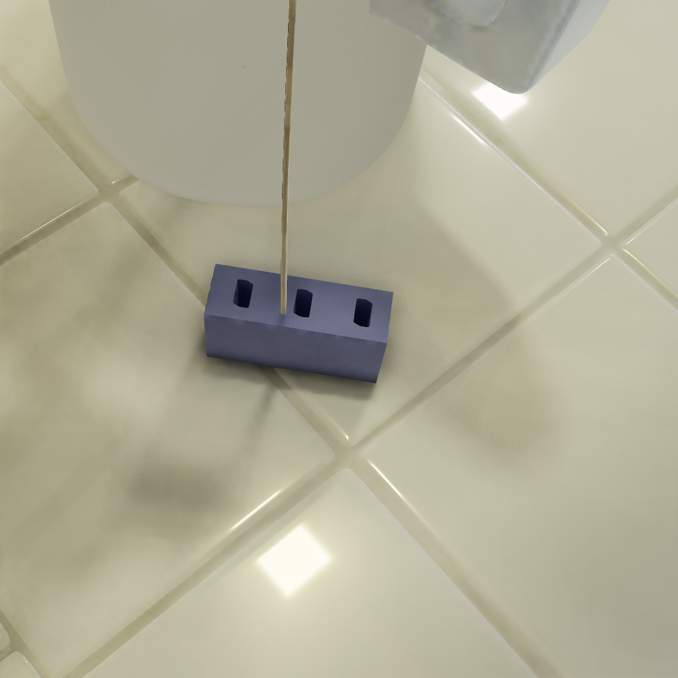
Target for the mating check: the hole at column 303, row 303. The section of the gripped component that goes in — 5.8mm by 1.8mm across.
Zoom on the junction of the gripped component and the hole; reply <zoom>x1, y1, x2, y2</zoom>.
<zoom>230, 240, 360, 370</zoom>
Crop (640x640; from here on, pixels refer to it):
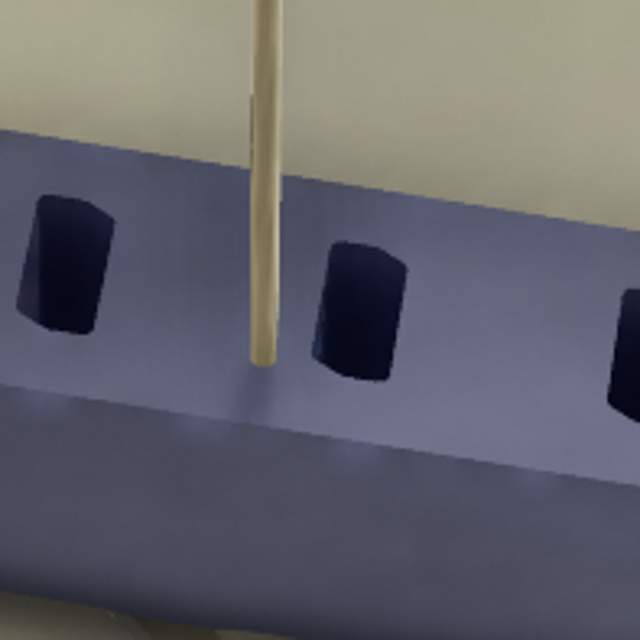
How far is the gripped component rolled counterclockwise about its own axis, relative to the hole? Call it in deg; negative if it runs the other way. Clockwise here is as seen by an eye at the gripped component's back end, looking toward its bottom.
6
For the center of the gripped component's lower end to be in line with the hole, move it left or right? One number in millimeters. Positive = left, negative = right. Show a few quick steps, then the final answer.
Bottom at (264, 327), hole at (360, 311)
Gap along the axis ≈ 5.8 mm
Pushed straight in, it lands at (261, 379)
Its miss has a component of 92.6 px left
Scale that way ≈ 18.31 px/mm
Offset = 92.6 / 18.31 = 5.1 mm
Answer: -5.1
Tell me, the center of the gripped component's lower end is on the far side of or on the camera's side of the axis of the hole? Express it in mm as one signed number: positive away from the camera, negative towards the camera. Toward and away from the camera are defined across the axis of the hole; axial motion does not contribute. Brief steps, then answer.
Bottom at (264, 327), hole at (360, 311)
Gap along the axis ≈ 5.8 mm
Pushed straight in, it lands at (261, 379)
Its miss has a component of 76.9 px towards the camera
Scale that way ≈ 16.04 px/mm
Offset = 76.9 / 16.04 = 4.8 mm
Answer: -4.8
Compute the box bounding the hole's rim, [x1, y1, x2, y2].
[312, 241, 407, 381]
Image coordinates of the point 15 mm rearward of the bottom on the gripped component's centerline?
(273, 180)
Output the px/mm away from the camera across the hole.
15.9
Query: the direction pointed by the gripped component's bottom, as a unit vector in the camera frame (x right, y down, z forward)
[-0.08, 0.47, 0.88]
